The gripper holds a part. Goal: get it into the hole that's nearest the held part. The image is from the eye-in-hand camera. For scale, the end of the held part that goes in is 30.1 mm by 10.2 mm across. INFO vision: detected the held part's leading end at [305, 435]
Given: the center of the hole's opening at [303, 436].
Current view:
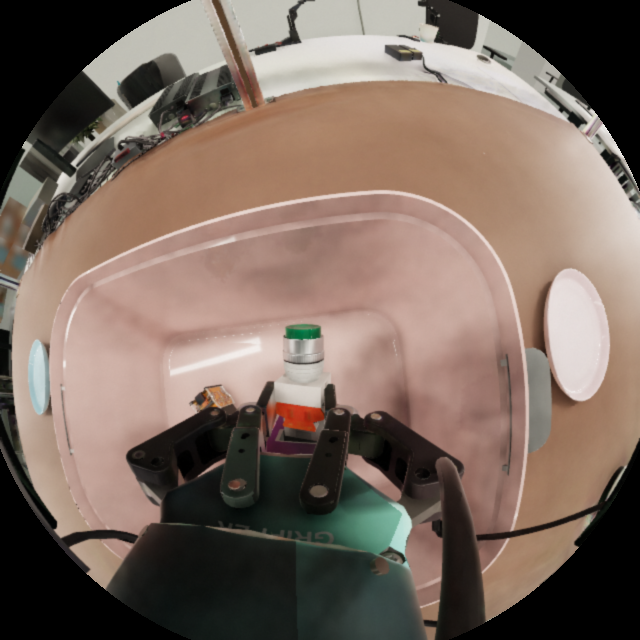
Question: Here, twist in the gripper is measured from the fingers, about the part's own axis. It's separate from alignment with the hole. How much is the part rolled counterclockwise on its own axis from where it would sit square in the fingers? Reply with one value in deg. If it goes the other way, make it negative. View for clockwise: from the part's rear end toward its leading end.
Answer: -15
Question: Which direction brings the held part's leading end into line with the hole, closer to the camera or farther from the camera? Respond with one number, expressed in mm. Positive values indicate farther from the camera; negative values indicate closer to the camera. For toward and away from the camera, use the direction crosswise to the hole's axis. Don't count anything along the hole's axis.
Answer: 0
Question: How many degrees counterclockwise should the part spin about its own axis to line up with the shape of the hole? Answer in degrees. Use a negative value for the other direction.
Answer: +11
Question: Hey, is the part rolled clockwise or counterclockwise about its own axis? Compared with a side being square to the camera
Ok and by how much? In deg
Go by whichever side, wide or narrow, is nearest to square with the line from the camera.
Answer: clockwise, 19°
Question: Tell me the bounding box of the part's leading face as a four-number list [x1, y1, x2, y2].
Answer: [284, 428, 327, 442]
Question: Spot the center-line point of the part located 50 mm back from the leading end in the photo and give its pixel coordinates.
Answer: [304, 373]
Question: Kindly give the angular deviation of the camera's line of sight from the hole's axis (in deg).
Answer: 56°
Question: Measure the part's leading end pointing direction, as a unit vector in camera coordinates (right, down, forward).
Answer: [0.00, 0.99, 0.13]
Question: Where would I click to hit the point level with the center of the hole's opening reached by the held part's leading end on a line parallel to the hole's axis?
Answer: [305, 436]
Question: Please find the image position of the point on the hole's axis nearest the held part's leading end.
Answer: [303, 435]
